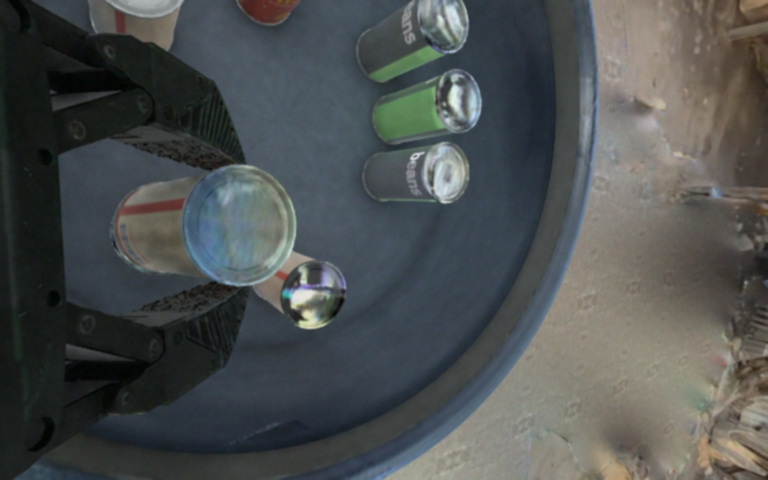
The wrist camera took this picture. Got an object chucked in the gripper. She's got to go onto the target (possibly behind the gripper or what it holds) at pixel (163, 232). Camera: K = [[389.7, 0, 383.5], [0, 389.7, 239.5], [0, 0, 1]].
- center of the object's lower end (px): x=165, y=227
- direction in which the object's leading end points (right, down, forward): [-0.76, -0.01, 0.65]
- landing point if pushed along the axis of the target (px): x=164, y=226
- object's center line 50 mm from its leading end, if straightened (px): x=173, y=235
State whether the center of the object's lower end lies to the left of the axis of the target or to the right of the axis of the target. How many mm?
right, 0.7 mm
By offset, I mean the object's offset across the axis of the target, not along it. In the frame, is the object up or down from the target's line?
It's up from the line in the frame.
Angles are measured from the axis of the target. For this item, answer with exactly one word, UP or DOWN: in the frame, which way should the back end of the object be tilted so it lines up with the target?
DOWN
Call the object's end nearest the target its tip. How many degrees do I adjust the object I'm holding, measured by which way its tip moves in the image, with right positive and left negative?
16.4°
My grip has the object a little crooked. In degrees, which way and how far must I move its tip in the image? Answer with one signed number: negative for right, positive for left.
-16.4°
